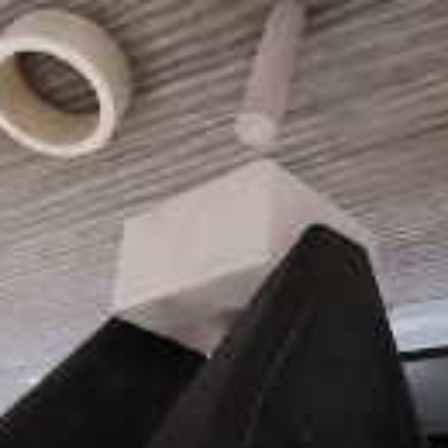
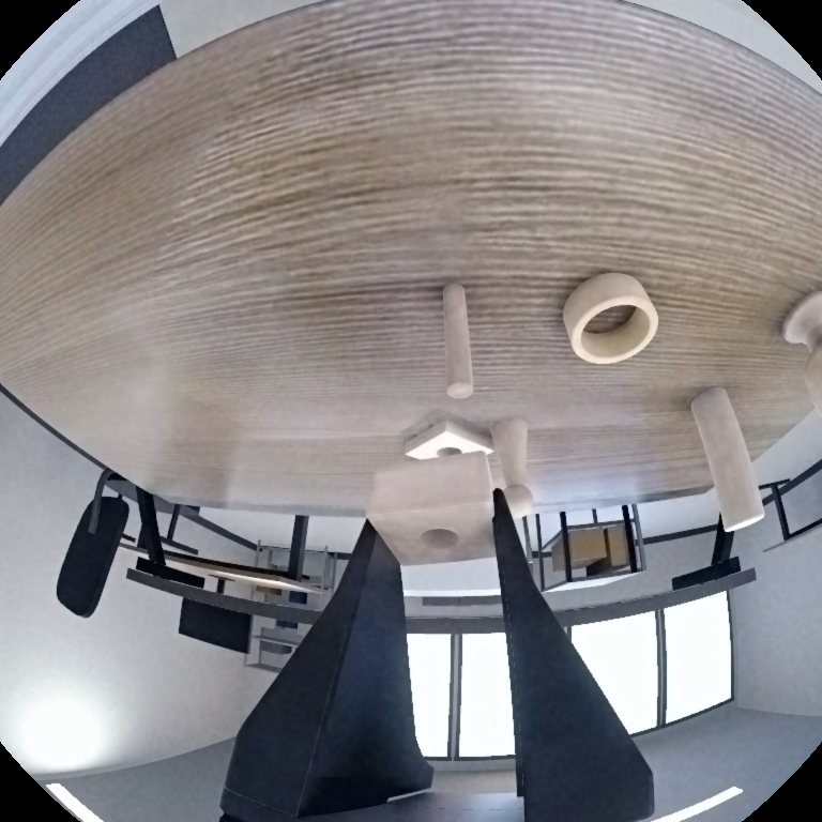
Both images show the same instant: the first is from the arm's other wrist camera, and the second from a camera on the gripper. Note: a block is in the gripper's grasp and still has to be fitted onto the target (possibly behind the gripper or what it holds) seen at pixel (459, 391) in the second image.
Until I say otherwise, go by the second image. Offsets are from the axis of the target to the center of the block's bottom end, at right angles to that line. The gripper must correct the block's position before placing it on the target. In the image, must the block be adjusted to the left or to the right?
To the right

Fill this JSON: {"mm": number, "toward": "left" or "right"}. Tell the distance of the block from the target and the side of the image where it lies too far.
{"mm": 6.5, "toward": "left"}

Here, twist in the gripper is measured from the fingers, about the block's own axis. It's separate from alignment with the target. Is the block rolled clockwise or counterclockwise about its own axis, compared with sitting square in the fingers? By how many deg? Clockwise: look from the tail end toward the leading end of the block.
0°

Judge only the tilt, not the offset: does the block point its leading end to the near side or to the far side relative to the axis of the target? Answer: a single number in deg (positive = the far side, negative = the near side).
18

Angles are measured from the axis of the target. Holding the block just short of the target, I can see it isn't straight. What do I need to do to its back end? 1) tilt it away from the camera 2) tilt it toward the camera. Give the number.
1

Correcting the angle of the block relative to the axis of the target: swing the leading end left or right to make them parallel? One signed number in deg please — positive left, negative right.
0

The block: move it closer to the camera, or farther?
Closer

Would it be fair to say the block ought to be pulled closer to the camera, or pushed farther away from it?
pulled
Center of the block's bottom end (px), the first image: (250,228)
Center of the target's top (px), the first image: (255,130)
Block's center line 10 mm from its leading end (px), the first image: (248,287)
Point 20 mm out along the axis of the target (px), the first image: (236,198)
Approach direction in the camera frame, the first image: [0.22, -0.61, 0.76]
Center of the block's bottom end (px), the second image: (440,491)
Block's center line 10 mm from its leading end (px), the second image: (439,521)
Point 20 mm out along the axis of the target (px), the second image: (462,448)
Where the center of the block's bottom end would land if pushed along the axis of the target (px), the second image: (439,396)
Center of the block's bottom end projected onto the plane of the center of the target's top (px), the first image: (279,112)

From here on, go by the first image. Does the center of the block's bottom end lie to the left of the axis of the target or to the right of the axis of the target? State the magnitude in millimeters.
3.6 mm right
